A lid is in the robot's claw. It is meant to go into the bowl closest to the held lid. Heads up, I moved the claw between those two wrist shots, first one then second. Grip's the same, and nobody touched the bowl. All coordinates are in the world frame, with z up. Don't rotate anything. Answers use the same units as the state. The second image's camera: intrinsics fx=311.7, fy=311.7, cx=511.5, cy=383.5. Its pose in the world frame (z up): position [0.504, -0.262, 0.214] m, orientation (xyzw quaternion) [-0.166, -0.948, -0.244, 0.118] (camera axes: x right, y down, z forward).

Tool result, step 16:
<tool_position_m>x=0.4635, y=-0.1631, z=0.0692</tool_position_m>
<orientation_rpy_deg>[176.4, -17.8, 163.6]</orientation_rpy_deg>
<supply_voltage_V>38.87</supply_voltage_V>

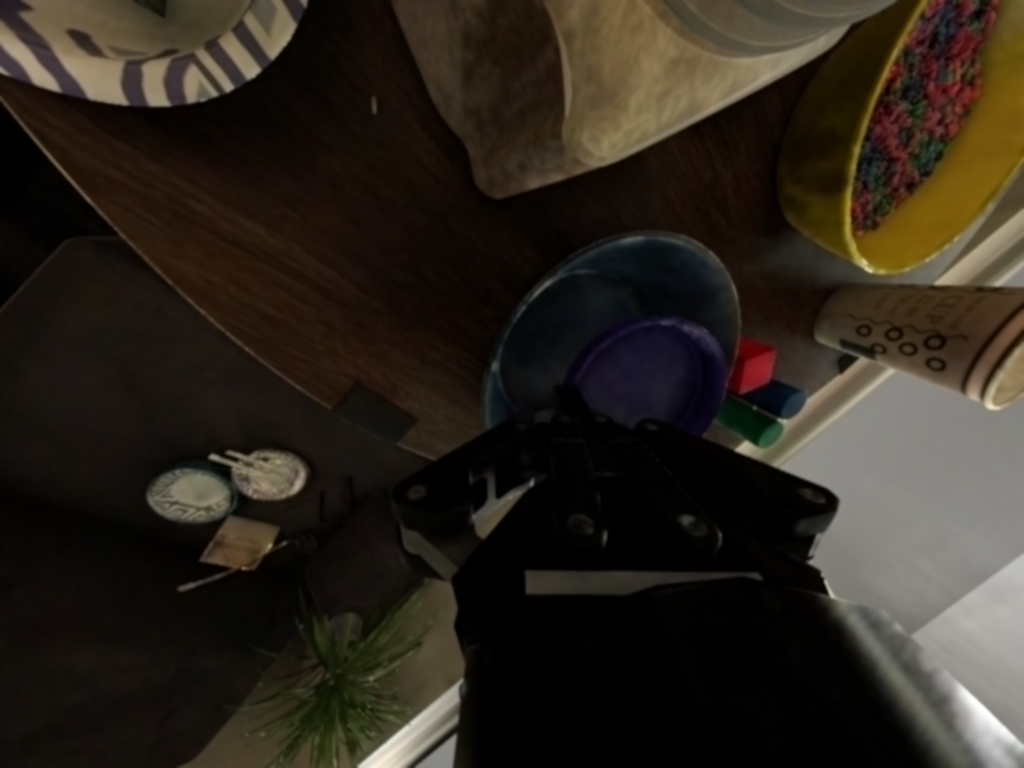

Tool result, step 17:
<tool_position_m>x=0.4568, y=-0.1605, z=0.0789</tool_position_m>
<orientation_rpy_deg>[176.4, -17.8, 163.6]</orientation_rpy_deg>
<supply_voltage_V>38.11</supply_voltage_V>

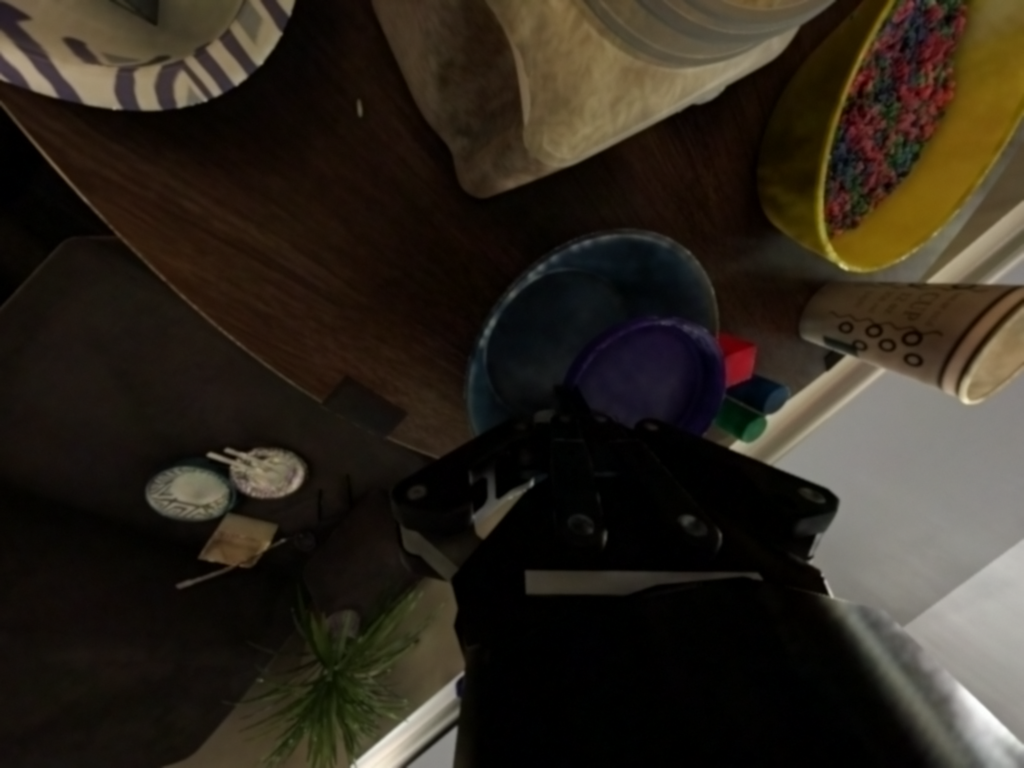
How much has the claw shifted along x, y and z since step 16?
x=-0.0067, y=0.0026, z=0.0097

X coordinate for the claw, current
0.4568 m

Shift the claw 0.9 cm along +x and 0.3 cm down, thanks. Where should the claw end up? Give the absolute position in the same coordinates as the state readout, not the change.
x=0.4658, y=-0.1605, z=0.0759
